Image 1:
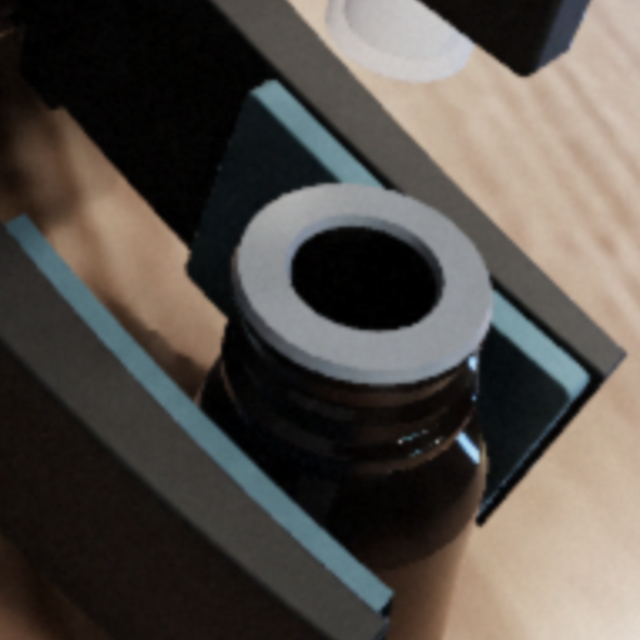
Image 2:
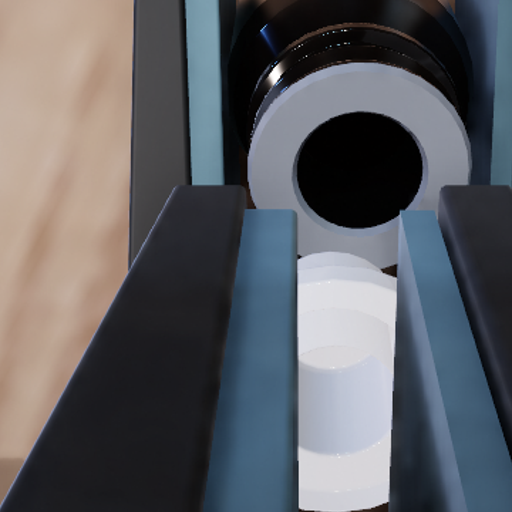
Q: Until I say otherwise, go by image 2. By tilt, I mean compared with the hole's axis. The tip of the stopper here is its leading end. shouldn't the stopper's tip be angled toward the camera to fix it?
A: yes
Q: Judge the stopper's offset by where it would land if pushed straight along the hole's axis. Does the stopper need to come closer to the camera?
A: Yes.
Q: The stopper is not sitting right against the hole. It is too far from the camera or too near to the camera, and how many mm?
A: Too far from the camera, by 2.8 mm.
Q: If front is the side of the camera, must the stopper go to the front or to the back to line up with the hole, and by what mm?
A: To the front, 2.8 mm.
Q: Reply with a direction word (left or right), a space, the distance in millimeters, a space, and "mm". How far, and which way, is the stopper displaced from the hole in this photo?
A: left 3.3 mm
